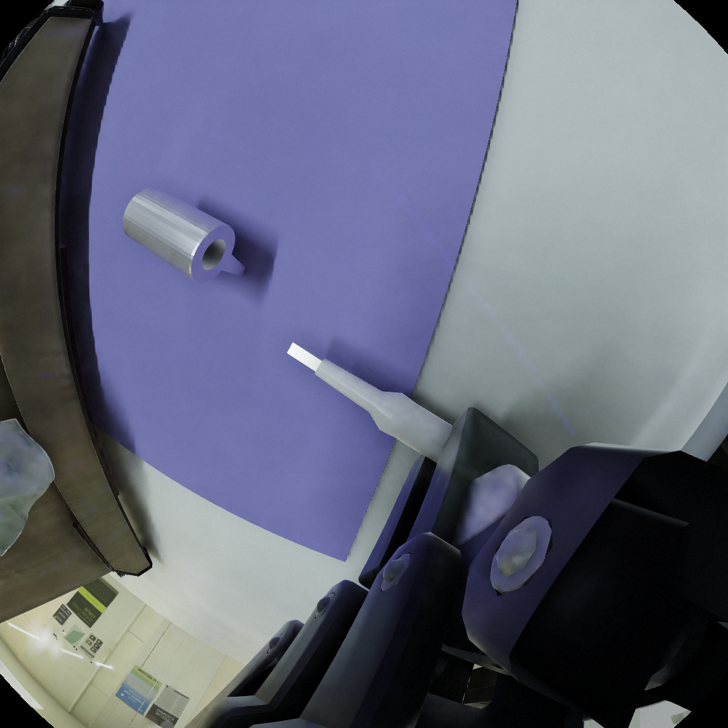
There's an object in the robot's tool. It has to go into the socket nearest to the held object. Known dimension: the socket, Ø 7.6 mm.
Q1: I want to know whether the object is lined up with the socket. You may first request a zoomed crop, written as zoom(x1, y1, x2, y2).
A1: zoom(150, 170, 410, 430)
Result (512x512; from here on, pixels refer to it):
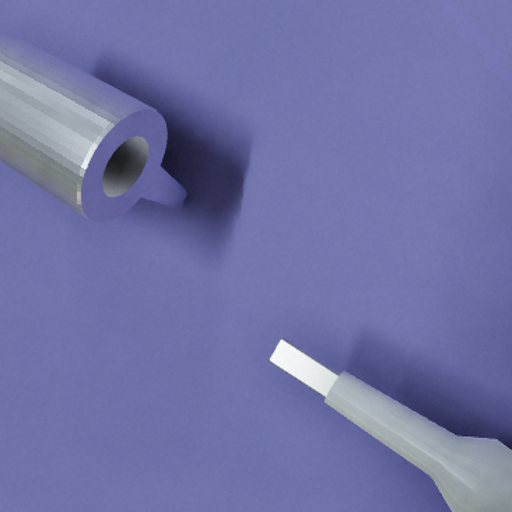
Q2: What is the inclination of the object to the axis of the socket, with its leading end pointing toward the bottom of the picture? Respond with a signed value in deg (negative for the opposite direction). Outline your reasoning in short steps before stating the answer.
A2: Leading end at (275, 348)
20 mm back along its center line: (429, 447)
If it were straight, that would be at (430, 445)
The difference has a component of 1.3 px toward the bottom of the picture
At about 9.22 px/mm, that's 1.3 / 9.22 = 0.1 mm
Its back end leans asin(0.1 / 20) = 0° that way
Answer: 0
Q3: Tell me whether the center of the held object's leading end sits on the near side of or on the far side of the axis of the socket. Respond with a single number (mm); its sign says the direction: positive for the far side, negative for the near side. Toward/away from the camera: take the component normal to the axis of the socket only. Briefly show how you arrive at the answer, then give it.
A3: Leading end at (275, 348), socket at (125, 166)
Gap along the axis ≈ 25.2 mm
Pushed straight in, it lands at (109, 240)
Its miss has a component of 24.7 px to the far side
Scale that way ≈ 4.29 px/mm
Offset = 24.7 / 4.29 = 5.8 mm
Answer: 5.8
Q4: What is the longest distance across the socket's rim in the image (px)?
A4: 68 px
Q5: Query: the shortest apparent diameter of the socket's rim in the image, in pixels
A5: 35 px
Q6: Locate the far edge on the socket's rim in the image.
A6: (139, 177)
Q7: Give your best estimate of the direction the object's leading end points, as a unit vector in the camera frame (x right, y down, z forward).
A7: [-0.84, -0.53, 0.02]
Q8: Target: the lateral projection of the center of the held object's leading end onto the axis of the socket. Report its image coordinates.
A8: (306, 276)
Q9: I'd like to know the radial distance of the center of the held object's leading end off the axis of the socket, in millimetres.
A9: 10.0 mm
